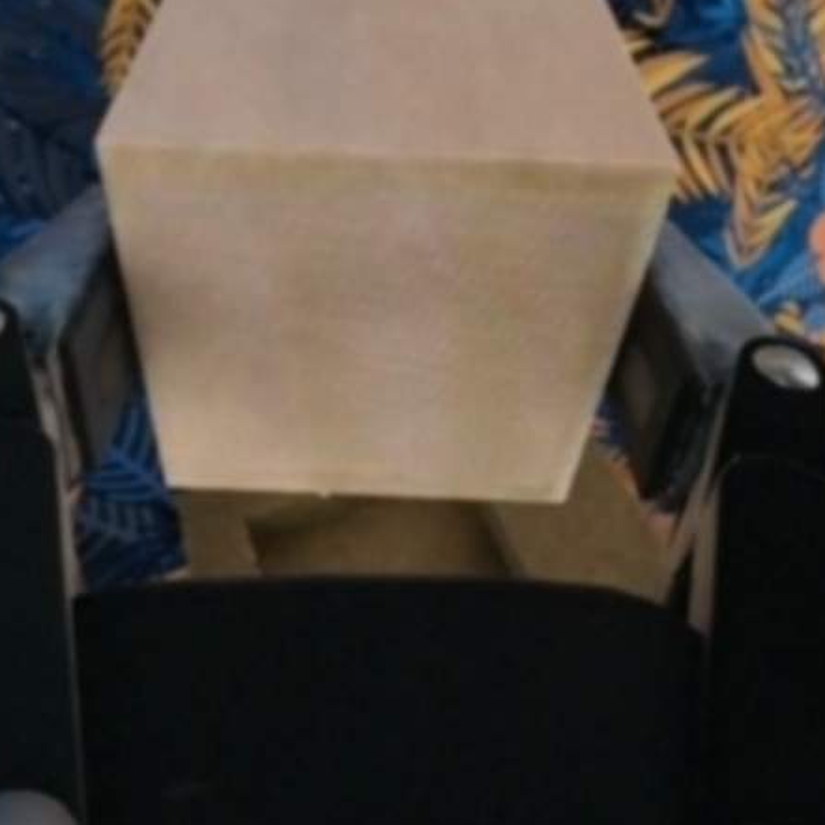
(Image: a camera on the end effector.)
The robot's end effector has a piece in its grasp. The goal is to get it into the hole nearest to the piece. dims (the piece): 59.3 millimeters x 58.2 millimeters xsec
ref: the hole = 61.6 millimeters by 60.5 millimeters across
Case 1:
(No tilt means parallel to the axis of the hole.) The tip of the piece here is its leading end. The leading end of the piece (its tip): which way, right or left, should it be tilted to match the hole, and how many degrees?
Right, 7°
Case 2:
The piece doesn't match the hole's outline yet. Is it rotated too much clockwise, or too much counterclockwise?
It's rotated too much clockwise.
